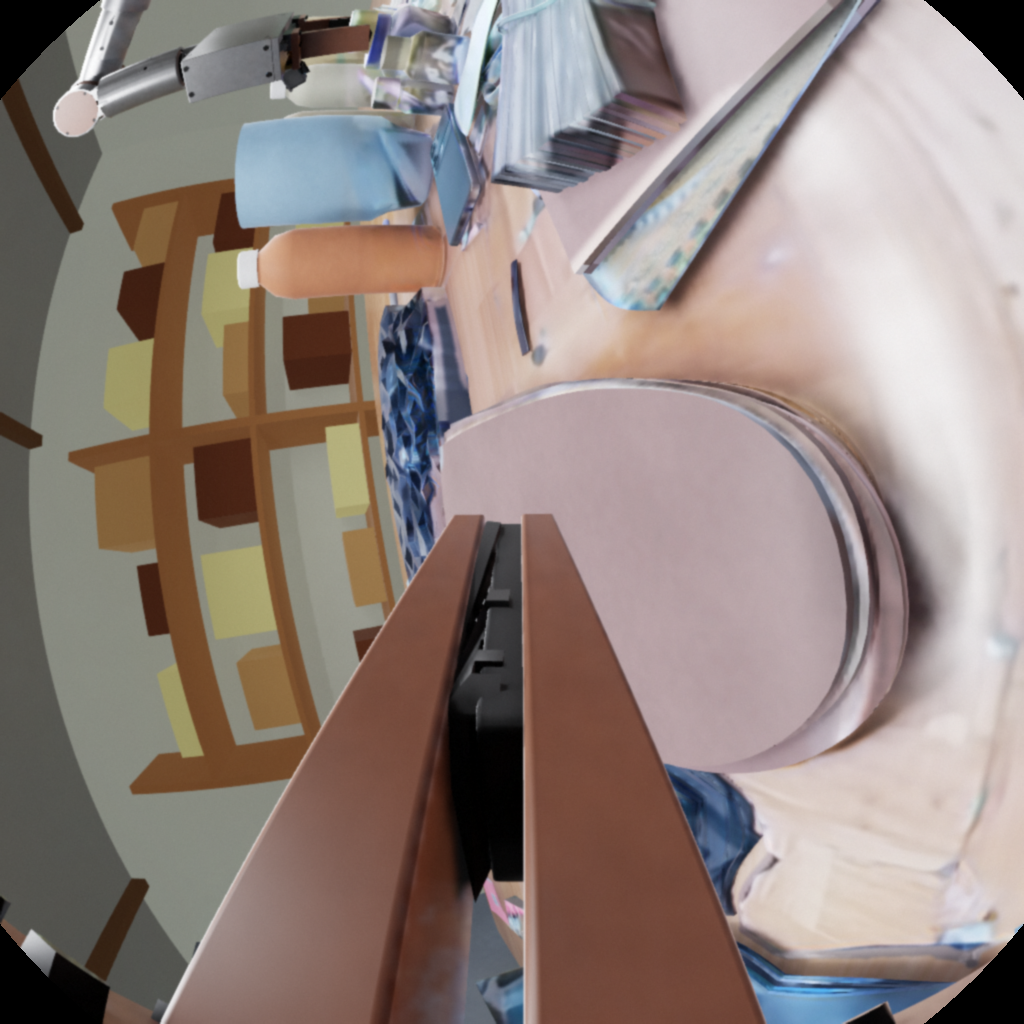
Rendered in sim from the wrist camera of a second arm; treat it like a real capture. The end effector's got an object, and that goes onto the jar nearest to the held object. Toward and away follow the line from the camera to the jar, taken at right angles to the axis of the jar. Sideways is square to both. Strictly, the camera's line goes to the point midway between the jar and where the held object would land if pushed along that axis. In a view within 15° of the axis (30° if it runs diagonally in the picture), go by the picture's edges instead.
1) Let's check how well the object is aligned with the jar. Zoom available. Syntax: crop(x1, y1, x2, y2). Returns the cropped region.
crop(320, 0, 420, 100)
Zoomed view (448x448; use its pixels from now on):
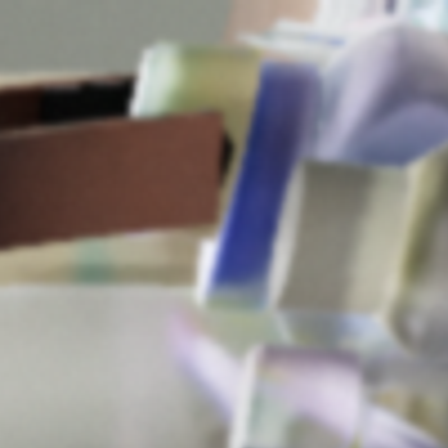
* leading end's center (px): (236, 144)
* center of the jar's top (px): (285, 233)
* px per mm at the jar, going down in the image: 4.1
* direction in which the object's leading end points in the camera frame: [0.90, -0.14, 0.41]
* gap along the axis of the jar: 13.5 mm
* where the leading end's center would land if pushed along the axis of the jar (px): (299, 147)
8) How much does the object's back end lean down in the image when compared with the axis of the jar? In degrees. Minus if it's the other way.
-2
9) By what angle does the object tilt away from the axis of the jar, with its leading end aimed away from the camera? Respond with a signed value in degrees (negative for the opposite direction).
1
